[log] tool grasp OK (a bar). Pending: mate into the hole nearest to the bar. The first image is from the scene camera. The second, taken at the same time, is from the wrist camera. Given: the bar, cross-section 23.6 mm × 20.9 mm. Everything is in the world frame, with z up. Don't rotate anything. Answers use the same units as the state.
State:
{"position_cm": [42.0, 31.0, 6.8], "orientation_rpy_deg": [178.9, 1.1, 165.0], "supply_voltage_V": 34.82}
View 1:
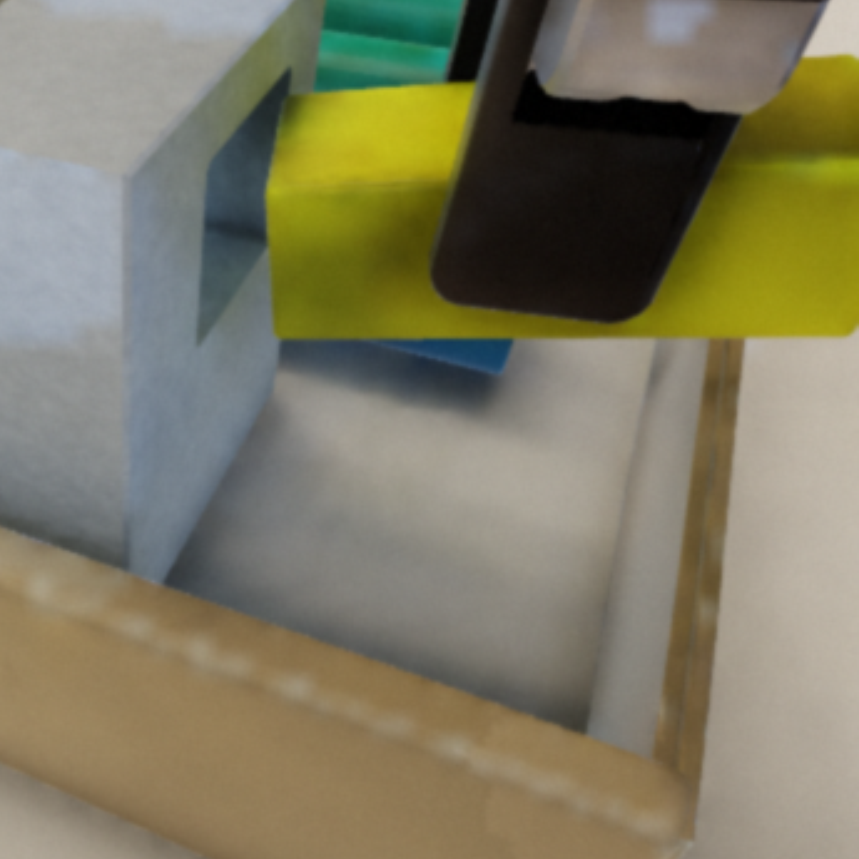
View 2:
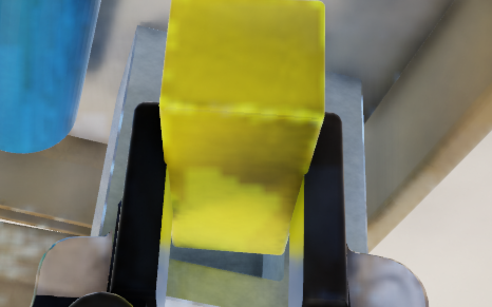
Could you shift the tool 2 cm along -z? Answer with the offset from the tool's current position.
[0.0, 0.0, -2.0]
